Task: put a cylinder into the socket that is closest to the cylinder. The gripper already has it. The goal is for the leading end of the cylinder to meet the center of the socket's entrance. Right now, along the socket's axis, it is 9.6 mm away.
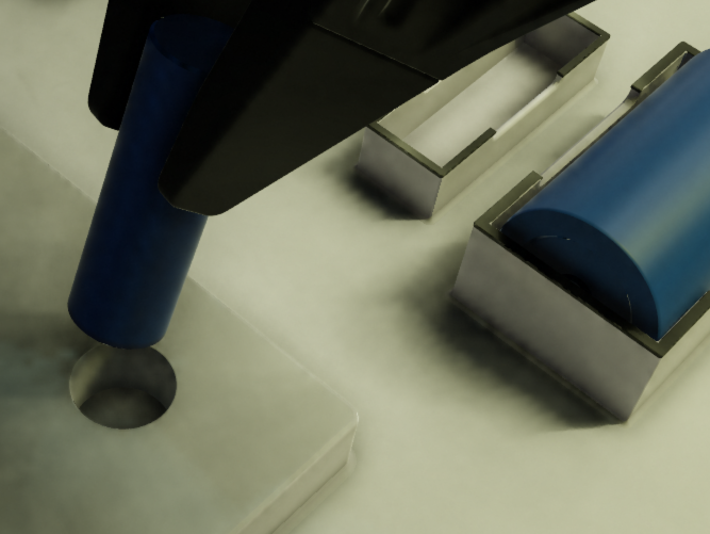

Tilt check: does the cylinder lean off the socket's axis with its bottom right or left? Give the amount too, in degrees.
left, 14°

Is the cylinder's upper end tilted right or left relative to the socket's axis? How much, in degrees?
right, 14°

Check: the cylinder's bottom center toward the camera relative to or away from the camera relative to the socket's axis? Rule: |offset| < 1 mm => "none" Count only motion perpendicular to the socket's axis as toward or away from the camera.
away

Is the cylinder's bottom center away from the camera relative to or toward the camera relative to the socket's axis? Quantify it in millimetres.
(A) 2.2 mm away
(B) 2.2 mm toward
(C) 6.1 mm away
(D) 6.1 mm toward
C

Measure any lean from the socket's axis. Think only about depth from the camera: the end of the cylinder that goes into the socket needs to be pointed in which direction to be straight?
Away from the camera

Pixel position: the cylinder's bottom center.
(117, 316)

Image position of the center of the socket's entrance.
(123, 383)

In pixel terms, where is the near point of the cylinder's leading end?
(119, 350)

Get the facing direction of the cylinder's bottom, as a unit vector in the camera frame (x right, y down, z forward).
[-0.29, 0.73, 0.62]

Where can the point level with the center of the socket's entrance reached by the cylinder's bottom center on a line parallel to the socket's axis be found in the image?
(116, 351)

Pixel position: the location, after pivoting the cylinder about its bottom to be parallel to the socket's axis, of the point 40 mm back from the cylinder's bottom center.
(118, 137)
